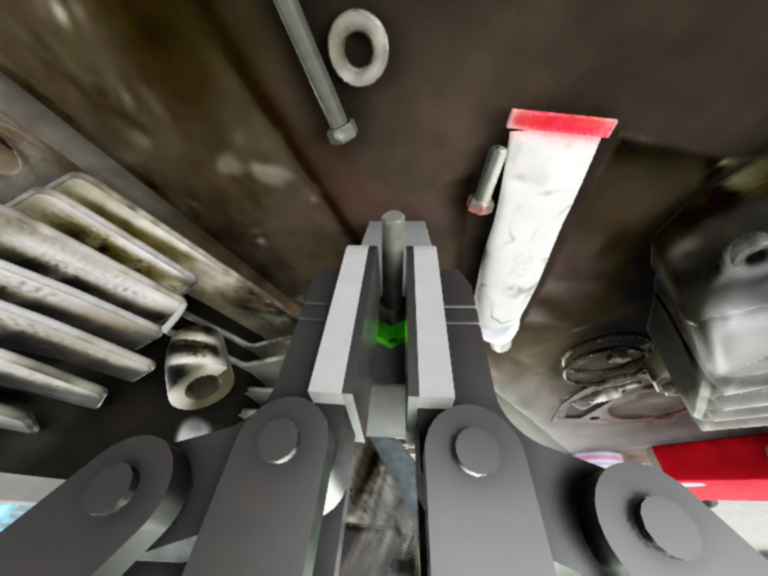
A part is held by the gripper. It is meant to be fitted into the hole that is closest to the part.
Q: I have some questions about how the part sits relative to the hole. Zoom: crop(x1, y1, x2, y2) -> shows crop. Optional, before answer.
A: crop(310, 200, 530, 420)
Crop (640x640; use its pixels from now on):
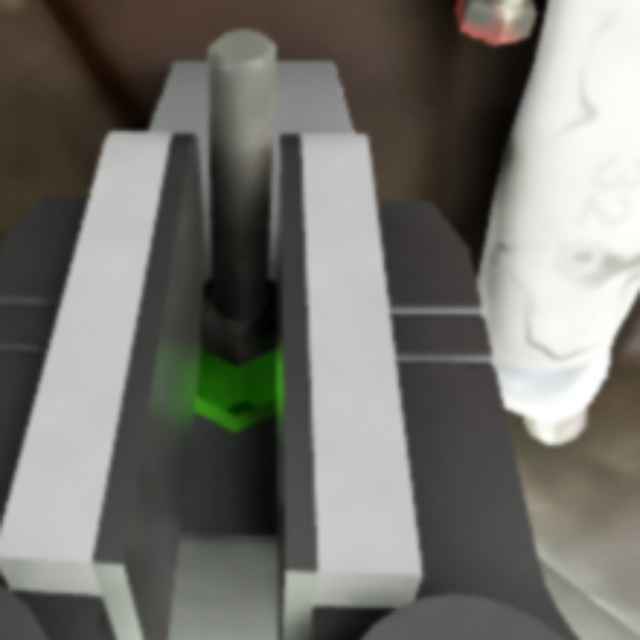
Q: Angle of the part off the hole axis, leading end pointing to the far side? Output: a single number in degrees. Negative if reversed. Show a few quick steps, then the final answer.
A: Leading end at (239, 332)
20 mm back along its center line: (237, 159)
If it were straight, that would be at (233, 174)
The difference has a component of 15.4 px to the far side
At about 8.54 px/mm, that's 15.4 / 8.54 = 1.8 mm
Its back end leans asin(1.8 / 20) = 5° that way, so its leading end points to the near side
=> -5
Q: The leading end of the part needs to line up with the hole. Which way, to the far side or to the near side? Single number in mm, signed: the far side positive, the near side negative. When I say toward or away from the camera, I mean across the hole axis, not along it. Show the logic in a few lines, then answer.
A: Leading end at (239, 332), hole at (239, 355)
Gap along the axis ≈ 0.9 mm
Pushed straight in, it lands at (239, 338)
Its miss has a component of 17.3 px to the far side
Scale that way ≈ 8.57 px/mm
Offset = 17.3 / 8.57 = 2.0 mm
=> -2.0
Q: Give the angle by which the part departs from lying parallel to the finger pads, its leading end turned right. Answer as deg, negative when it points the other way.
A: 0
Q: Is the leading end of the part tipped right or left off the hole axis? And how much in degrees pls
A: left, 1°
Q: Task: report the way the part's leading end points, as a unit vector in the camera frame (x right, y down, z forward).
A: [0.03, 0.74, 0.67]
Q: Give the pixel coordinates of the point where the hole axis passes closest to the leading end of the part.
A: (238, 349)
